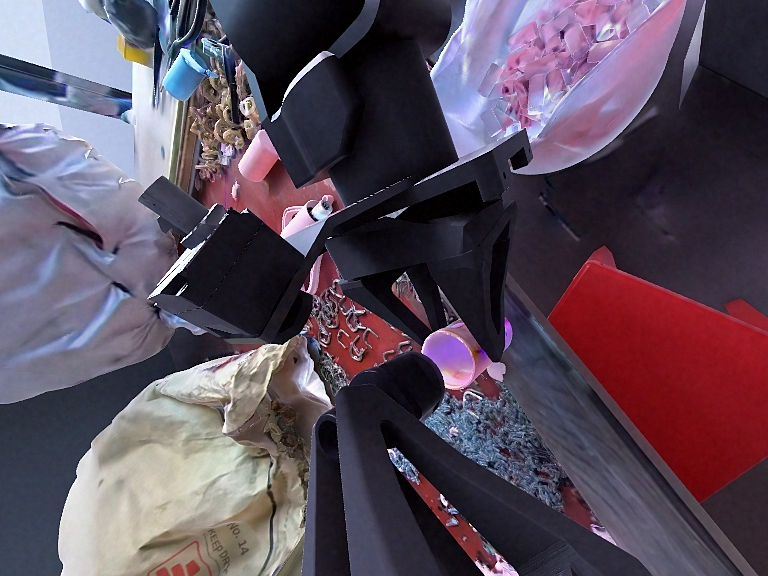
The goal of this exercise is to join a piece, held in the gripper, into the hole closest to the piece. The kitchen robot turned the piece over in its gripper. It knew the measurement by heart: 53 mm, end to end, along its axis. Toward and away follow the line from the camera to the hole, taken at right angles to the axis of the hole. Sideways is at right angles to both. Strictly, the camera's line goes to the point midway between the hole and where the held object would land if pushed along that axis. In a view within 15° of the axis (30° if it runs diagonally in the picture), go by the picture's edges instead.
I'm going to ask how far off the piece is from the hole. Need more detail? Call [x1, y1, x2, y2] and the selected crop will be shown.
[230, 270, 500, 540]
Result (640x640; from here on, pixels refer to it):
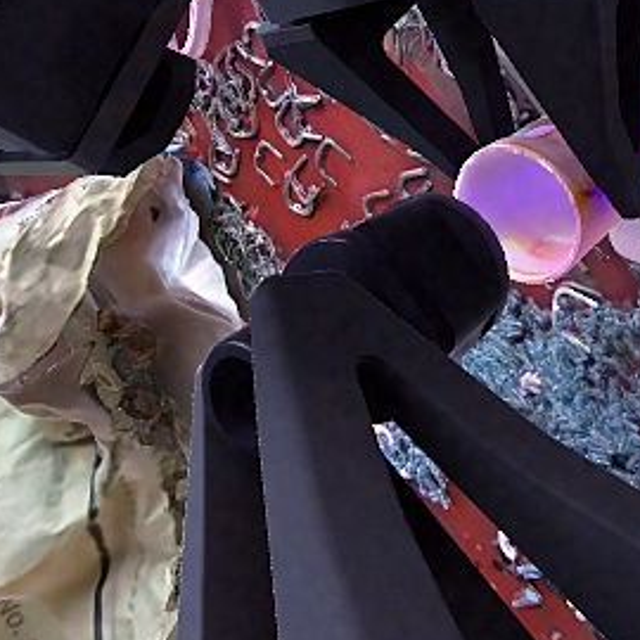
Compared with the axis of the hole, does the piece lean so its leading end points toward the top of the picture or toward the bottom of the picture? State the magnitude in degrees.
down, 1 degree
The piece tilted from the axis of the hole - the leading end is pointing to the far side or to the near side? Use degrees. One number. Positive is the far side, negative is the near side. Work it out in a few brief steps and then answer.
If it were straight, the piece would be seen about 43° from end-on
It's seen about 33° from end-on
Its tail end leans 43 - 33 = 10° to the near side, so its leading end points to the far side
Answer: 10
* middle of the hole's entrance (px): (513, 214)
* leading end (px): (440, 265)
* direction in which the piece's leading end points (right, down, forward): [0.55, -0.03, 0.84]
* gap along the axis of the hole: 28.8 mm
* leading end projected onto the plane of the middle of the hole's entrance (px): (514, 212)
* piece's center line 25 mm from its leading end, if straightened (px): (352, 328)
